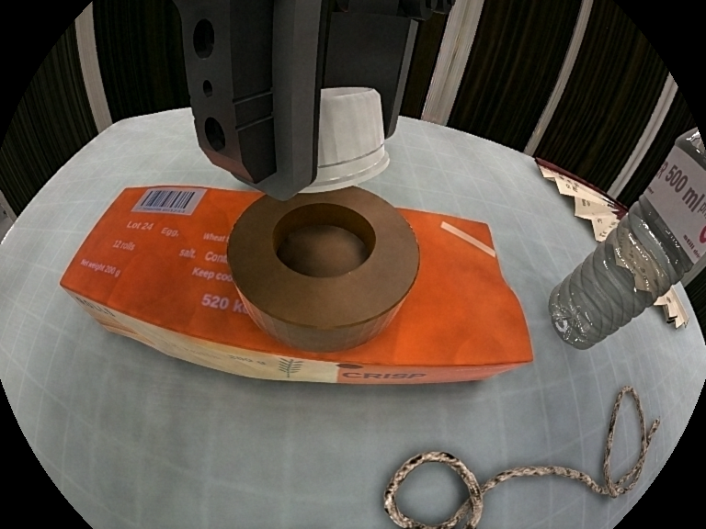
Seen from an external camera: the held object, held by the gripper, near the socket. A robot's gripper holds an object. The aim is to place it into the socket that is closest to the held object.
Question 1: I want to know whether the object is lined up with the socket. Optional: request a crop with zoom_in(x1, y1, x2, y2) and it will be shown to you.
zoom_in(190, 80, 500, 390)
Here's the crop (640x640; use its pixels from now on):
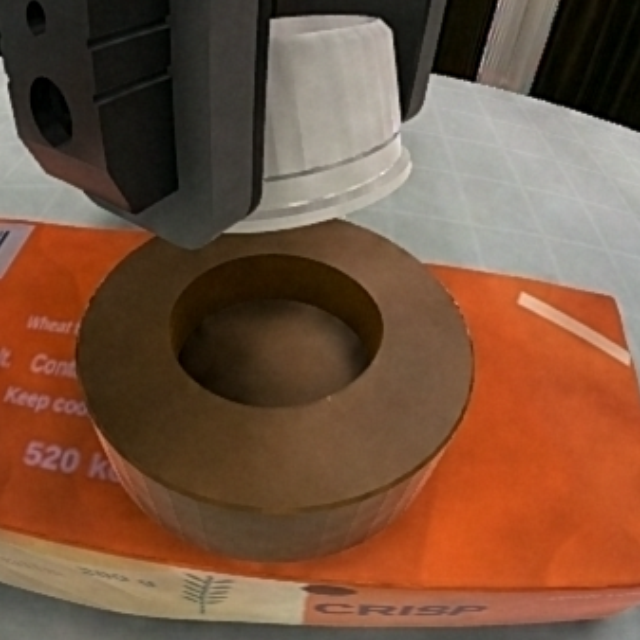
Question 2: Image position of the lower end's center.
(285, 174)
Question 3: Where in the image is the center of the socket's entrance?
(277, 320)
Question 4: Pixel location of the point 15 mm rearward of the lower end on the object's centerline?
(270, 58)
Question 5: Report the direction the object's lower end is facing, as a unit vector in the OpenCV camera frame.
[0.07, 0.72, 0.69]
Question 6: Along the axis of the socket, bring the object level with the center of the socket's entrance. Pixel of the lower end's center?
(274, 320)
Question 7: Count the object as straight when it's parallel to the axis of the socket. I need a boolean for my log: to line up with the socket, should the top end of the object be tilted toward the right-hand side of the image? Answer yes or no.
yes
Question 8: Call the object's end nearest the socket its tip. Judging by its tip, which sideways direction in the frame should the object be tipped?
Left
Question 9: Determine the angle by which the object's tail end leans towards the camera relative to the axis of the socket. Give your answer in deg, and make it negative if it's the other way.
-9
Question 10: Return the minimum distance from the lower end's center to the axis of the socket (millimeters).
1 mm
